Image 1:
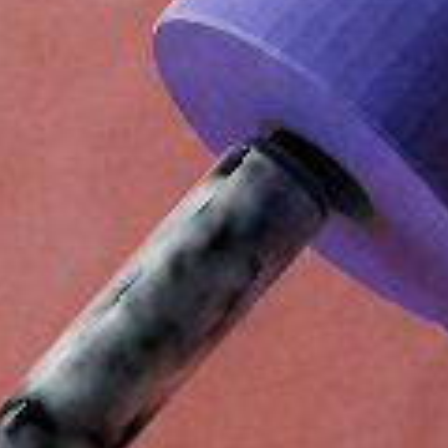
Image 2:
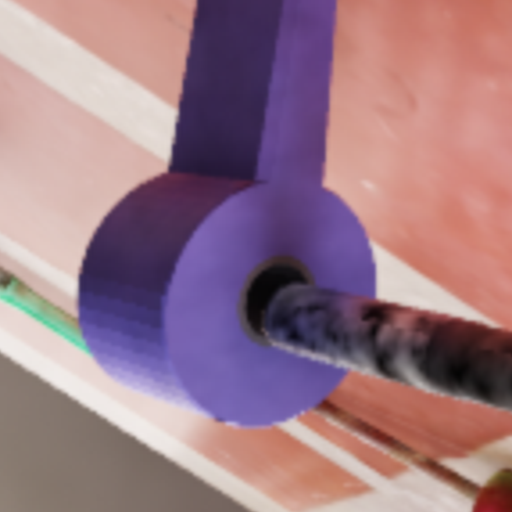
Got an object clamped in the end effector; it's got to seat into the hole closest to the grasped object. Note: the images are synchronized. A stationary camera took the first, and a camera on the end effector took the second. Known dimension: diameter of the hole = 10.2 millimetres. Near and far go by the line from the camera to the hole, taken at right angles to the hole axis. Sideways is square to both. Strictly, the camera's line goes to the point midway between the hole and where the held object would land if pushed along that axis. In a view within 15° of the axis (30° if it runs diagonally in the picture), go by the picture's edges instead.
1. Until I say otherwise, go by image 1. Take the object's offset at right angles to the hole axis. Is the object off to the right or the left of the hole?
It's off to the left.
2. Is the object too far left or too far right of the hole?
left
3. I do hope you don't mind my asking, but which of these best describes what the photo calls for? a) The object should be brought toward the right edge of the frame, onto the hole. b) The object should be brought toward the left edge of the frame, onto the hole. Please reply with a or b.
a
